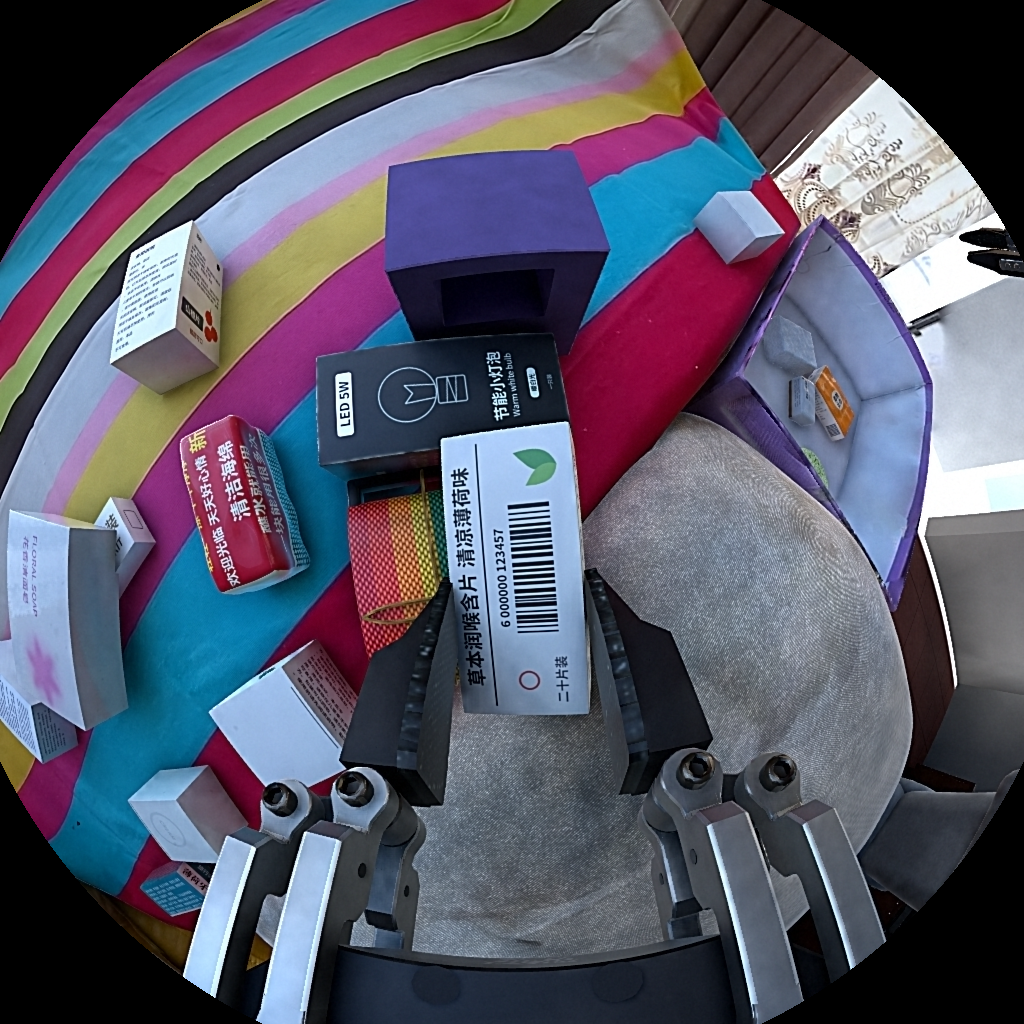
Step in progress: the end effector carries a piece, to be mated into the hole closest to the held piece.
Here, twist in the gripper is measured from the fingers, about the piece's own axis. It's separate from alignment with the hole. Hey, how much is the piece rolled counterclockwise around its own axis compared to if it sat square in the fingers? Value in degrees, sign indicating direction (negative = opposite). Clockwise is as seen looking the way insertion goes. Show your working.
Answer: Across its leading end, its midline runs from (456, 447) to (571, 432)
Square in the fingers, that would run from (453, 445) to (571, 435)
So it's rolled about 9° counterclockwise
=> 9

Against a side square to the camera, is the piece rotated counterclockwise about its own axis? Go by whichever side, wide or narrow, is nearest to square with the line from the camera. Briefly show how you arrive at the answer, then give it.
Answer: Across its leading end, its midline runs from (456, 447) to (571, 432)
Square to the camera, that would run from (453, 445) to (571, 435)
So it's rolled about 11° counterclockwise
=> yes

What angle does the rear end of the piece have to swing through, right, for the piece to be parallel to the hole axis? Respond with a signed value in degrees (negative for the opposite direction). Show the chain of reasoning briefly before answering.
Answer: Leading end at (512, 439)
50 mm back along its center line: (526, 619)
If it were straight, that would be at (536, 617)
The difference has a component of 10.0 px left
At about 3.61 px/mm, that's 10.0 / 3.61 = 2.8 mm
Its rear end leans asin(2.8 / 50) = 3° that way, so its leading end points right
=> 3

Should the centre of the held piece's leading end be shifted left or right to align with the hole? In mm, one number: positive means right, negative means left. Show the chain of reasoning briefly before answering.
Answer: Leading end at (512, 439), hole at (494, 298)
Gap along the axis ≈ 46.8 mm
Pushed straight in, it lands at (492, 299)
Its miss has a component of 2.1 px left
Scale that way ≈ 3.2 px/mm
Offset = 2.1 / 3.2 = 0.7 mm
=> 0.7

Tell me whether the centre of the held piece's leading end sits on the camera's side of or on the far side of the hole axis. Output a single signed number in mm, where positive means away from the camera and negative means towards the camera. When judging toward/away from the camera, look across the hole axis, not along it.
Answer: 0.5

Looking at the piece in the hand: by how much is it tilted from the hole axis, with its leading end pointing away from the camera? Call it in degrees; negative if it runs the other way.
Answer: 1

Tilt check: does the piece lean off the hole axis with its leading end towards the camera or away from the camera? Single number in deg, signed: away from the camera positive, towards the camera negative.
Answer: 1

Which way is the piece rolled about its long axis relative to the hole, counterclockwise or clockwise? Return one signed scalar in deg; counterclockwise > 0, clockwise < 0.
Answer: 14

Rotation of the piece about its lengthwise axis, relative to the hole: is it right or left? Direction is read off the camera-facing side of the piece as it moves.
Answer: left
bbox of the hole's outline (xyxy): [431, 268, 555, 327]
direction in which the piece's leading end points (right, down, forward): [-0.08, -0.99, 0.06]
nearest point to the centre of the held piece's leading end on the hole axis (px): (514, 439)
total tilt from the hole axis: 3°
